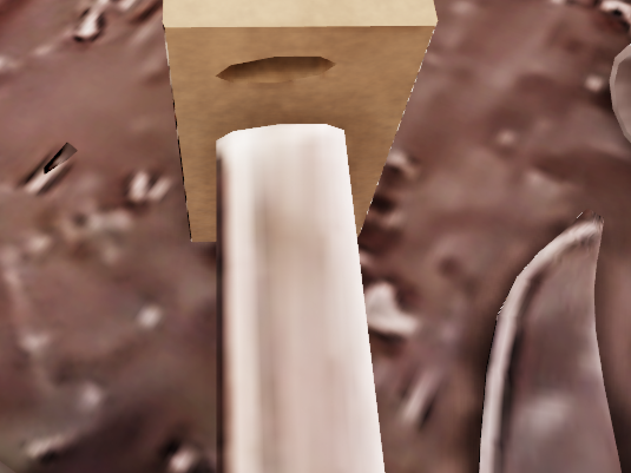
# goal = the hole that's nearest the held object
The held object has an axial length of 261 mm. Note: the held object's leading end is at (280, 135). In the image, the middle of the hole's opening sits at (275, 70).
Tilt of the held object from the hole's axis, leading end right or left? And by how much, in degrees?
0 degrees
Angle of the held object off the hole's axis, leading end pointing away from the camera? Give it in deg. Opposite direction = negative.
2
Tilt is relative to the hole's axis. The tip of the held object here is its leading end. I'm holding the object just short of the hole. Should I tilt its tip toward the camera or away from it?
Toward the camera.
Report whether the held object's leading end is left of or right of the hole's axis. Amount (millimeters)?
0 mm
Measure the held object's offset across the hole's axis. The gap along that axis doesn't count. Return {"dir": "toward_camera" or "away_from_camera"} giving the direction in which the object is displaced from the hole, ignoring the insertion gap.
{"dir": "toward_camera"}
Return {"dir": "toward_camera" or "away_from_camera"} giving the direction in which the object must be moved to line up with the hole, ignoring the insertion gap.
{"dir": "away_from_camera"}
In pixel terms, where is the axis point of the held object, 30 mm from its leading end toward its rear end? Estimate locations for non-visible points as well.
(297, 422)
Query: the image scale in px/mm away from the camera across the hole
5.0
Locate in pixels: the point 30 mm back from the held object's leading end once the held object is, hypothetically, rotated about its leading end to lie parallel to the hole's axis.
(300, 424)
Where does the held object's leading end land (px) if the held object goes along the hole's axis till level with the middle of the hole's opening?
(274, 52)
